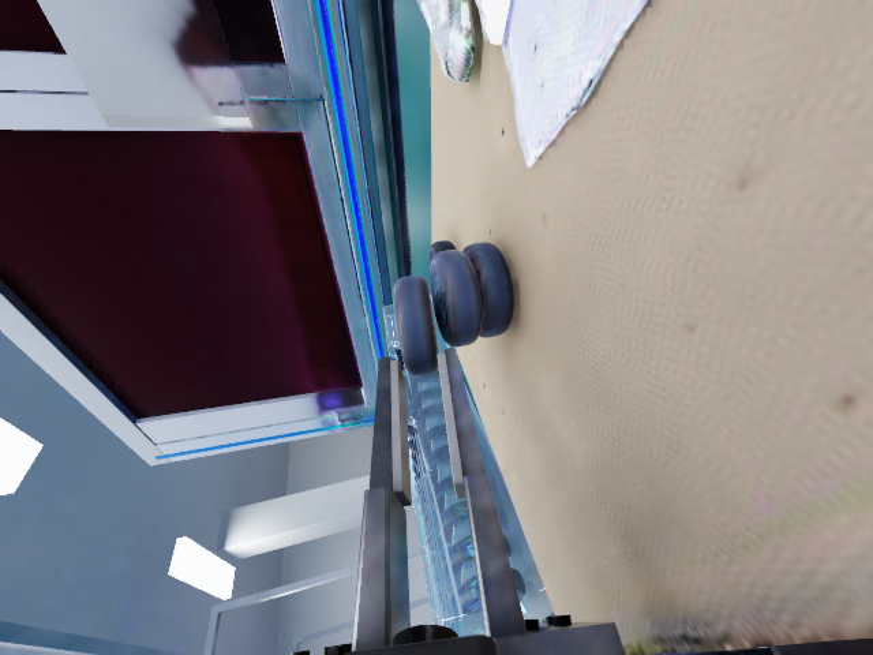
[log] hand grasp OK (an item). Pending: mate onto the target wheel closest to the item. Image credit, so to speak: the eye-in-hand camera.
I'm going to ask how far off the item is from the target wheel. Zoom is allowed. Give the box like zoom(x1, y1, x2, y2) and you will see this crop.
zoom(330, 240, 580, 490)
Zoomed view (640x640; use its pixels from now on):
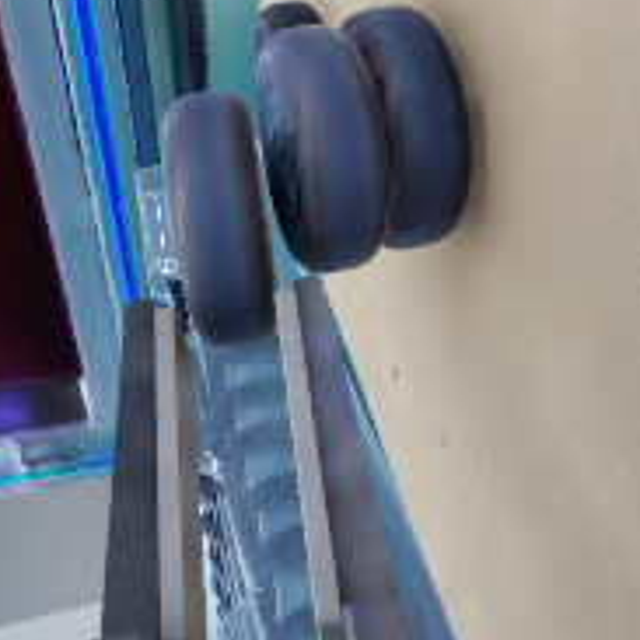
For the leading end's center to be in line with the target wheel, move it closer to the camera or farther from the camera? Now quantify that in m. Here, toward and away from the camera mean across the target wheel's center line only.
Hard to tell from this view: somewhere between 0.0070 m closer and 0.0070 m farther. I'd look again from closer, or from another side.
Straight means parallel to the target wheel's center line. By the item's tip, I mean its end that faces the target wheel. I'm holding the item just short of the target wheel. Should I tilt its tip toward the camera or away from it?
Away from the camera.
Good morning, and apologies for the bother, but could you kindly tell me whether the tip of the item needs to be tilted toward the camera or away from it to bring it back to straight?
Away
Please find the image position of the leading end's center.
(266, 213)
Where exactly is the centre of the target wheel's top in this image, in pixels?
(277, 156)
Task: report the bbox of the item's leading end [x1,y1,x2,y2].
[248, 95, 283, 330]
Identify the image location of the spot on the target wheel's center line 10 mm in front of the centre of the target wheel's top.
(222, 166)
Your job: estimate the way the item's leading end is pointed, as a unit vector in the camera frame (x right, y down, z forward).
[0.99, -0.15, -0.01]
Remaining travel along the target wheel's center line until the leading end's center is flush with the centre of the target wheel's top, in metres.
0.0044 m
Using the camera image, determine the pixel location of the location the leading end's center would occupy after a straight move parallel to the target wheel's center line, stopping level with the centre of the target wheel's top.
(290, 208)
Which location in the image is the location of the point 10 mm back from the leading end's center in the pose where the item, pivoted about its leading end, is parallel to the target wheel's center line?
(209, 223)
